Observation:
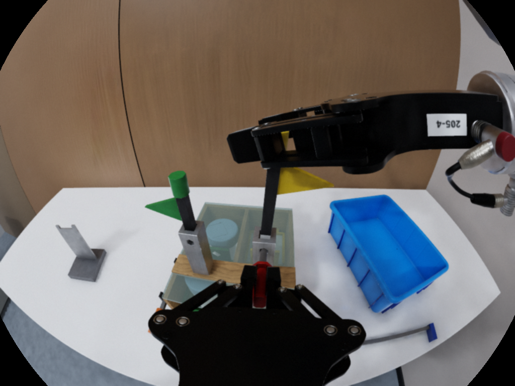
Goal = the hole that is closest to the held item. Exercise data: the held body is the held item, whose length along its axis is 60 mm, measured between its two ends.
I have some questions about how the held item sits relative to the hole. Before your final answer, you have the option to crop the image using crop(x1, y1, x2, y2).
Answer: crop(220, 200, 320, 300)
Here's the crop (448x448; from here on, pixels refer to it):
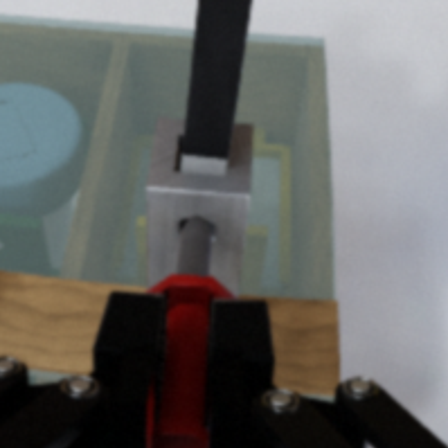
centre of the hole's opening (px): (195, 230)
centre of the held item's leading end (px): (196, 221)
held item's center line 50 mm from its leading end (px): (182, 409)
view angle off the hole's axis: 51°
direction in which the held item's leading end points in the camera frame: [0.07, -0.31, 0.95]
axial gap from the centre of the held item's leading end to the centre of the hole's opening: 2.8 mm
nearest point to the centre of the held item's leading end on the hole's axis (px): (194, 241)
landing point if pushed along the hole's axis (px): (197, 210)
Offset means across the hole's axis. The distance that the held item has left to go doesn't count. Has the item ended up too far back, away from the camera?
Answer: No
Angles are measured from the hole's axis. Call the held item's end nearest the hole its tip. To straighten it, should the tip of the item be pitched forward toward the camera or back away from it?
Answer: The tip should be pitched forward toward the camera.
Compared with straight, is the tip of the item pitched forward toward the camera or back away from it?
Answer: The tip is pitched back away from the camera.
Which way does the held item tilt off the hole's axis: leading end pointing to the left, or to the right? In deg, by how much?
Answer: left, 1°
